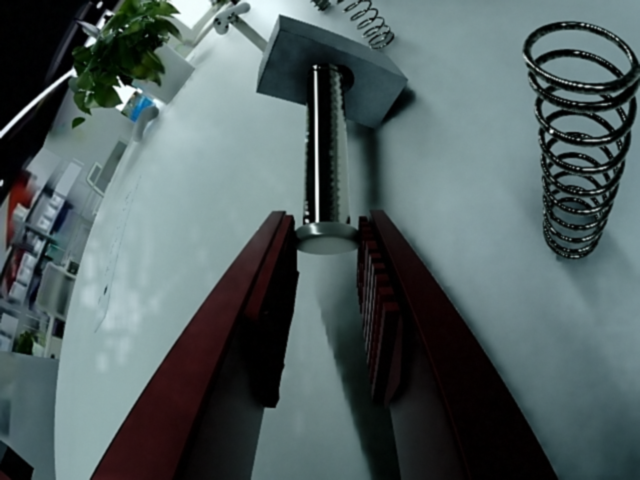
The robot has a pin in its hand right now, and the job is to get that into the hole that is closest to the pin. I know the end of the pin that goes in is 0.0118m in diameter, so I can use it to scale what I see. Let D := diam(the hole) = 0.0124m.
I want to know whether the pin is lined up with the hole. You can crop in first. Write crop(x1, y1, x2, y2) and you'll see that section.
crop(230, 0, 430, 200)
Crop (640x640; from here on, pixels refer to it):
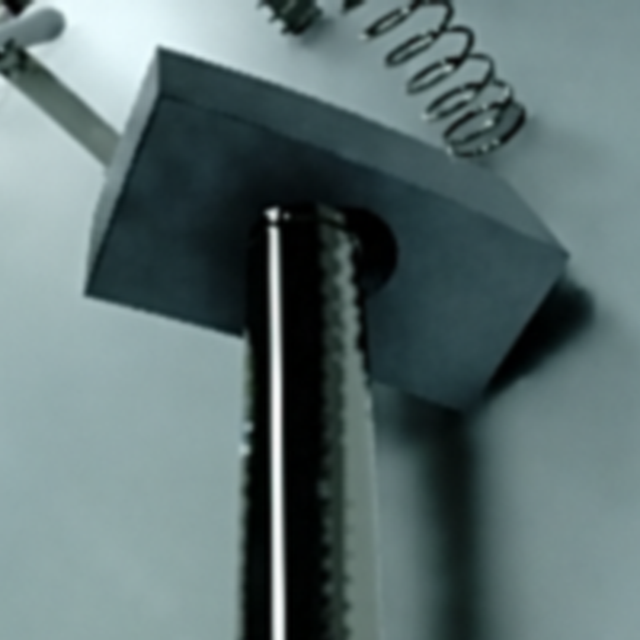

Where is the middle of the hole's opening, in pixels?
[342, 257]

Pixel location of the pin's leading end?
[304, 242]

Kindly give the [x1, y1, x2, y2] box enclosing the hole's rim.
[286, 207, 398, 304]

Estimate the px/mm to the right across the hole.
9.1

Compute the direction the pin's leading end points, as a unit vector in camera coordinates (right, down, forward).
[0.00, -0.95, 0.30]

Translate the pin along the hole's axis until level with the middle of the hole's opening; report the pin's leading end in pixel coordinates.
[301, 233]

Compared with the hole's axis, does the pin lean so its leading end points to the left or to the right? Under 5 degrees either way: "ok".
Right

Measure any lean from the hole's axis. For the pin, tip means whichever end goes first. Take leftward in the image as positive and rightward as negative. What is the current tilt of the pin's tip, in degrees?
-12°

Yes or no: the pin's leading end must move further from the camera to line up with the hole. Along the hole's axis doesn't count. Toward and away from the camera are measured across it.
Yes

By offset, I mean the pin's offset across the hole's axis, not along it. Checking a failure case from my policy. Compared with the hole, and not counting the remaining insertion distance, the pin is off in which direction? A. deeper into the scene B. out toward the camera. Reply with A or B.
B

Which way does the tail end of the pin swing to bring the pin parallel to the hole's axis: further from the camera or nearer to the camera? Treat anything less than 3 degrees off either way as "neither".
Nearer

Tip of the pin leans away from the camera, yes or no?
No

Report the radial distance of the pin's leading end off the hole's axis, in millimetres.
5.5
